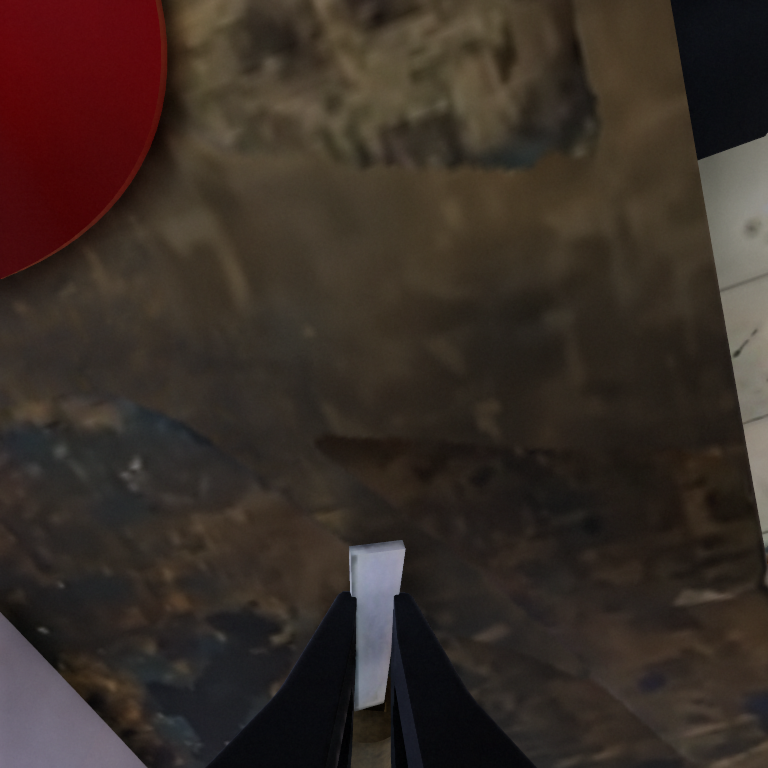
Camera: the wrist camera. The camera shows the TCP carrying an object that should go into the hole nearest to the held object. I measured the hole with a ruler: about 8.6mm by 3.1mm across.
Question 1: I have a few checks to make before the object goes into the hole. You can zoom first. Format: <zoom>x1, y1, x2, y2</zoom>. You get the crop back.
<zoom>290, 560, 480, 750</zoom>
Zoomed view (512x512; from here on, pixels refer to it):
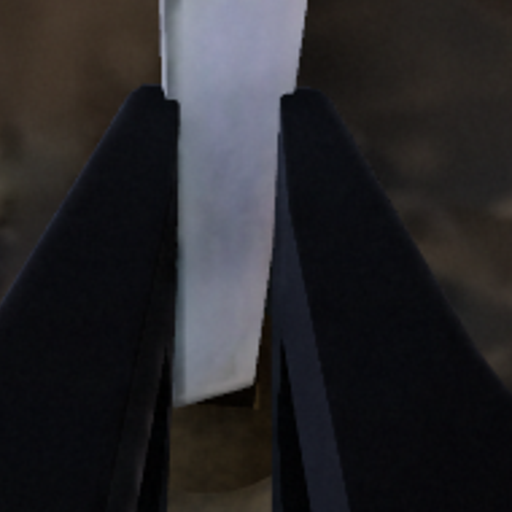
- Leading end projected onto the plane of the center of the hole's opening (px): [207, 405]
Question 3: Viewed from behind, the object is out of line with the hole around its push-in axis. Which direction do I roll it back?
Clockwise
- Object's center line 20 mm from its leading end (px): [221, 177]
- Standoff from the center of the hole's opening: 1.7 mm
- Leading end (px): [210, 388]
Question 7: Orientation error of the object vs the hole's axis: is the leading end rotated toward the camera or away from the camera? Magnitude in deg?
1.7° away
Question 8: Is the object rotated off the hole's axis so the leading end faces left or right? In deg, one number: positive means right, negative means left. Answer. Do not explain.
3.2
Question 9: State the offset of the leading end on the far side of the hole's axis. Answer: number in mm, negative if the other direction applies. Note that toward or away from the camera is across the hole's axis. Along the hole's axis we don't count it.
-1.6
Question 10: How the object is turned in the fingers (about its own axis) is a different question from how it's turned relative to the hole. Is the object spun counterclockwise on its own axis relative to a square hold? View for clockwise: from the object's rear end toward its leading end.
Yes
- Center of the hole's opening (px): [201, 385]
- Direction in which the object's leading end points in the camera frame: [-0.05, 0.92, 0.38]
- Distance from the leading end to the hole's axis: 1.7 mm
